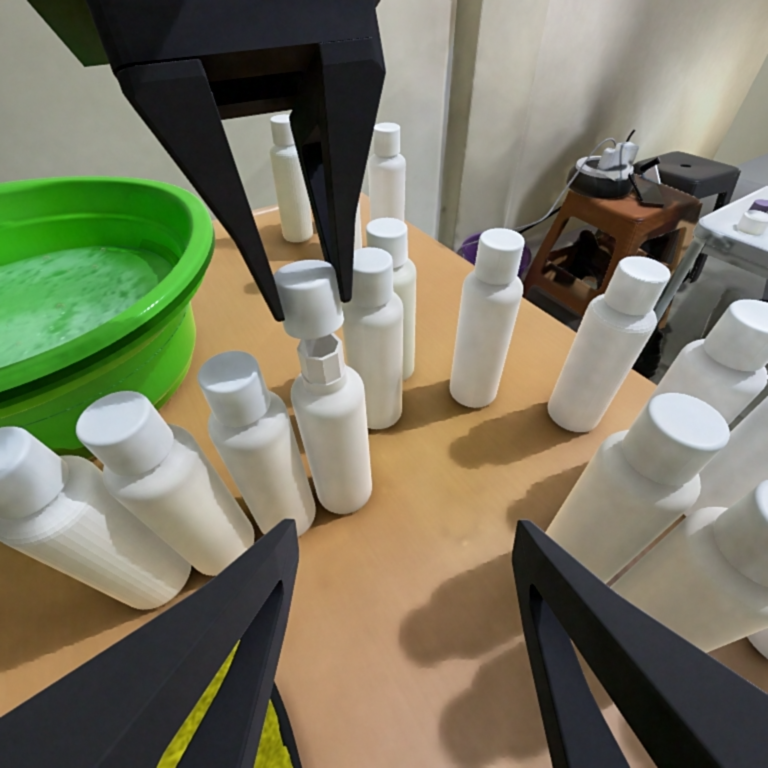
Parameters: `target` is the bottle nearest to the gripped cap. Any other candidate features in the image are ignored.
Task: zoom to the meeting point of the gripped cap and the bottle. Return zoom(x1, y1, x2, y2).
zoom(260, 250, 400, 390)
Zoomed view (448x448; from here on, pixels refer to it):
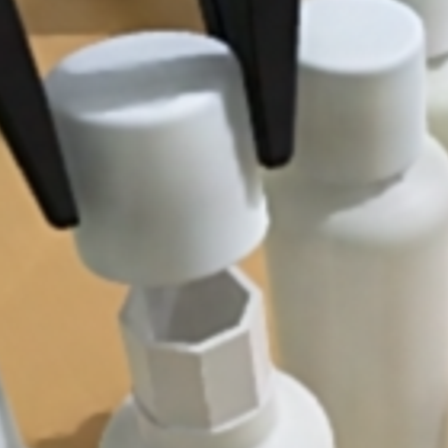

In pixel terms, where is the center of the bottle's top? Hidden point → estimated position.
x=189, y=304

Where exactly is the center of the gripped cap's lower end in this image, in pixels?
x=173, y=234

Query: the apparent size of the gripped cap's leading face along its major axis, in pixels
193

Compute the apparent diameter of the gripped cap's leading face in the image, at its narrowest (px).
98

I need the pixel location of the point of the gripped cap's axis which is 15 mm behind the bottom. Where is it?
x=150, y=131

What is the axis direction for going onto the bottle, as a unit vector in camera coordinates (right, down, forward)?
[0.02, 0.69, 0.73]

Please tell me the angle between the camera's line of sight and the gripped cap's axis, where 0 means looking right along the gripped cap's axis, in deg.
59.7

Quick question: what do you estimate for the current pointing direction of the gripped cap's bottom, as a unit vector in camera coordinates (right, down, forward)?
[0.08, 0.76, 0.64]

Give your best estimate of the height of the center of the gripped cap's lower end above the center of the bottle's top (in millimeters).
12.5

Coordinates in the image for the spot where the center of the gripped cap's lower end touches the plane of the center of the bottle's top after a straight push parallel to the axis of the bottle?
x=185, y=306

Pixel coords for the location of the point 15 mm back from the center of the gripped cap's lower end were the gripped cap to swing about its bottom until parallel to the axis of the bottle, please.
x=155, y=137

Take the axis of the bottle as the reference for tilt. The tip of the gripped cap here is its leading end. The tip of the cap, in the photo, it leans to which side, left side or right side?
right

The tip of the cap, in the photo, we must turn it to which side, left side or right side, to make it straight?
left

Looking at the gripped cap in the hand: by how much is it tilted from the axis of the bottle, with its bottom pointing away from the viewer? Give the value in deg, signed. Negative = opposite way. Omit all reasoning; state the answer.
-7.0

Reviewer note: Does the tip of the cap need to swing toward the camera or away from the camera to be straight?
The tip needs to swing 7.0° away from the camera.

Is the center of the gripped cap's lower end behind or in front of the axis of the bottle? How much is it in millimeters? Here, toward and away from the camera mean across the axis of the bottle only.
0.2 mm in front
